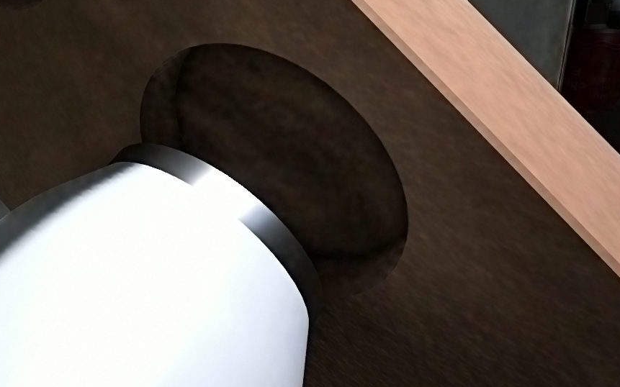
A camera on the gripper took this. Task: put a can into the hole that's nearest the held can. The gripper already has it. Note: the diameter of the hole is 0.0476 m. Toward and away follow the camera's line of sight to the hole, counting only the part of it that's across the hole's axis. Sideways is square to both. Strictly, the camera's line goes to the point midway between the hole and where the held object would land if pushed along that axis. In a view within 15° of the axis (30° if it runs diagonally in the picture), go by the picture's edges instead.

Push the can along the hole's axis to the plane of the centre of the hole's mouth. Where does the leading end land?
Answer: (228, 216)

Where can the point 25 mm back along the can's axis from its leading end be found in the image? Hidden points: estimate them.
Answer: (104, 371)

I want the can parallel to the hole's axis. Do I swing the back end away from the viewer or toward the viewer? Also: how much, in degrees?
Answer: toward, 7 degrees

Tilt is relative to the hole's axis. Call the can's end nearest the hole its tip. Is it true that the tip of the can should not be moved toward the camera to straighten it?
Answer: Yes

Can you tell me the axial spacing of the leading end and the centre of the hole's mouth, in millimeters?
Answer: 6.6 mm

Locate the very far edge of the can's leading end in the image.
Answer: (178, 269)

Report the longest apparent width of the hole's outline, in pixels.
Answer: 311 px

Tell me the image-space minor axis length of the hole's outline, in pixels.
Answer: 201 px

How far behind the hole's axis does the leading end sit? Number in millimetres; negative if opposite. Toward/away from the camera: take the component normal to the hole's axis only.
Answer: 11.1

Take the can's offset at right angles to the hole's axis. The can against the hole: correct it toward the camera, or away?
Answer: toward the camera

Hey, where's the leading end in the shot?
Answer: (206, 240)

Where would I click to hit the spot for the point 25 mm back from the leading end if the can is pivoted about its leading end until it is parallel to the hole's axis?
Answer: (99, 360)

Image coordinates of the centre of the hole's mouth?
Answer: (250, 183)
